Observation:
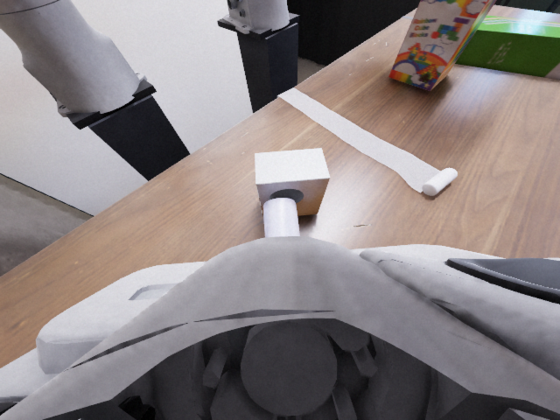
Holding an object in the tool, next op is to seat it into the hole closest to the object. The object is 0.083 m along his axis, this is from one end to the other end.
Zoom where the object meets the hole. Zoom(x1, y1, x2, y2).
zoom(250, 170, 350, 270)
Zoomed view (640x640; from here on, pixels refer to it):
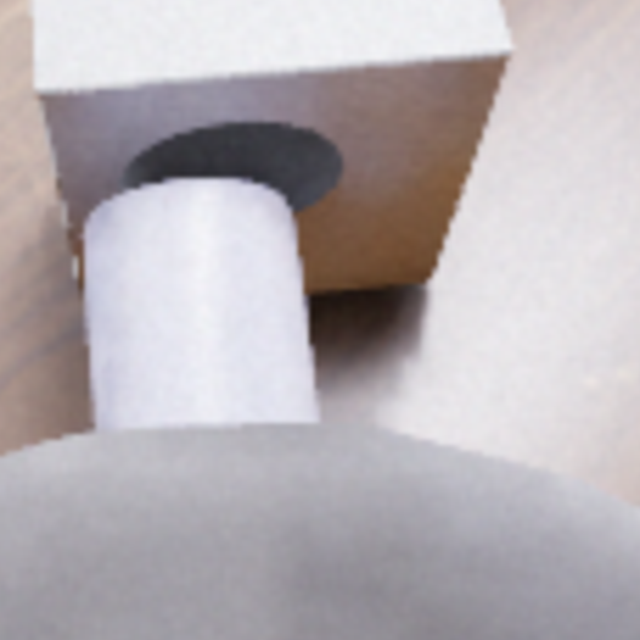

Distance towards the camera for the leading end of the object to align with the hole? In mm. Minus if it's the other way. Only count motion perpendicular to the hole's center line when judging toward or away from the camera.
3.9

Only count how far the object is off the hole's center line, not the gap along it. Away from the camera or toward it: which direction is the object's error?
Away from the camera.

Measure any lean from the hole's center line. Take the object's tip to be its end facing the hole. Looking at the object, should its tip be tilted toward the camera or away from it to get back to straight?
away

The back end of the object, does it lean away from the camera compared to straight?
Yes
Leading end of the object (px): (187, 218)
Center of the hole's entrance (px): (231, 179)
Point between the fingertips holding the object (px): (220, 561)
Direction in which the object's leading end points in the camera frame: [-0.09, -0.90, 0.42]
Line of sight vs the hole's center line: 57 deg
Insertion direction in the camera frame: [-0.09, -0.87, 0.49]
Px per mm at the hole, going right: 6.0
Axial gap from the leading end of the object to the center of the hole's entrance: 4.2 mm
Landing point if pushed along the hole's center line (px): (184, 197)
